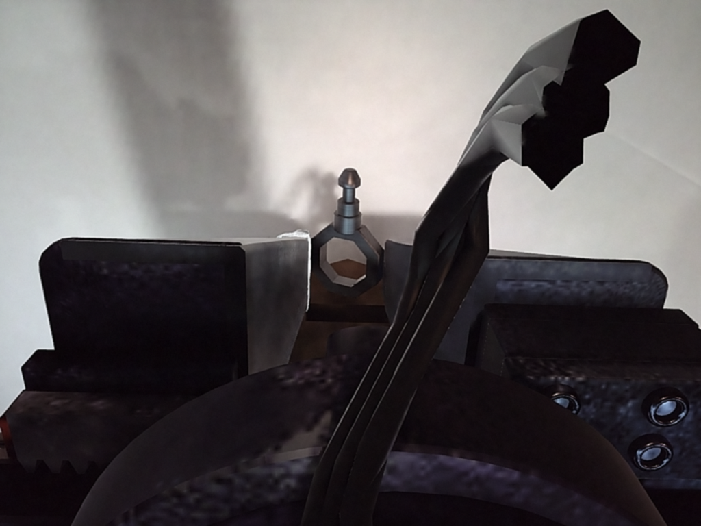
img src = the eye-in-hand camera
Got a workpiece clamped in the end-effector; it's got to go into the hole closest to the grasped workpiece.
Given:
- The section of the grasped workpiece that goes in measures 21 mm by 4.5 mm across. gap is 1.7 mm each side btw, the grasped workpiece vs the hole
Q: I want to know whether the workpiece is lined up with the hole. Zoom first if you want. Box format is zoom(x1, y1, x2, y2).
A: zoom(280, 150, 490, 360)
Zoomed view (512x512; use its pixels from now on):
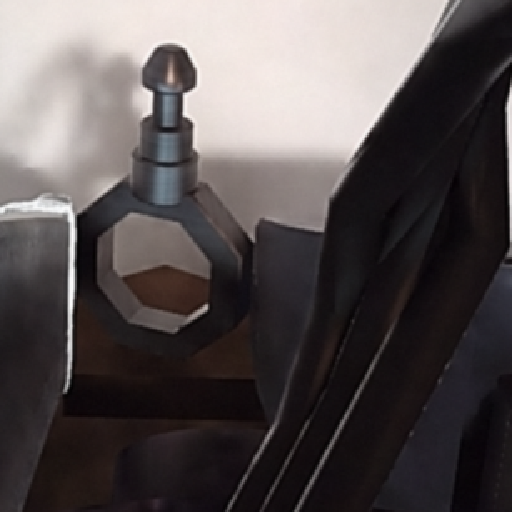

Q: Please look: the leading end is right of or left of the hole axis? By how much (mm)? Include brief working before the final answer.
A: Leading end at (156, 345), hole at (167, 397)
Gap along the axis ≈ 2.1 mm
Pushed straight in, it lands at (156, 359)
Its miss has a component of 13.2 px left
Scale that way ≈ 8.53 px/mm
Offset = 13.2 / 8.53 = 1.5 mm
=> left, 1.5 mm

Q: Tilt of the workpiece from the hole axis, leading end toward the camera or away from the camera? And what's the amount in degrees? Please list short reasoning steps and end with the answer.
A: If it were straight, the workpiece would be seen about 54° from end-on
It's seen about 60° from end-on
Its back end leans 60 - 54 = 6° away from the camera, so its leading end points toward the camera
=> toward, 6 degrees

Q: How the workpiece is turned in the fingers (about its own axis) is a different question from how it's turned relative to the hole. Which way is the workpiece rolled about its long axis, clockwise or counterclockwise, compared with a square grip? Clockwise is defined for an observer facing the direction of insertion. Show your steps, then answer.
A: Across its leading end, its midline runs from (112, 334) to (202, 356)
Square in the fingers, that would run from (107, 343) to (205, 346)
So it's rolled about 25° clockwise
=> clockwise

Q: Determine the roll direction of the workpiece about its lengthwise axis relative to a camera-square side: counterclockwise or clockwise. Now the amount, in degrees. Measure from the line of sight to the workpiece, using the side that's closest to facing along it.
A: clockwise, 22 degrees

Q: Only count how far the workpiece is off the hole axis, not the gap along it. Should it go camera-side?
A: Yes.

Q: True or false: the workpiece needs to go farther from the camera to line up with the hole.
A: False

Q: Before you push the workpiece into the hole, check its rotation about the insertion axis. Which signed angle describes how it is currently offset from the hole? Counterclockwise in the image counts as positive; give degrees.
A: -24°
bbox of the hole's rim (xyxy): [58, 373, 276, 422]
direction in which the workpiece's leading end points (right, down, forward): [-0.05, 0.89, 0.45]
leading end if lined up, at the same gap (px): (168, 382)
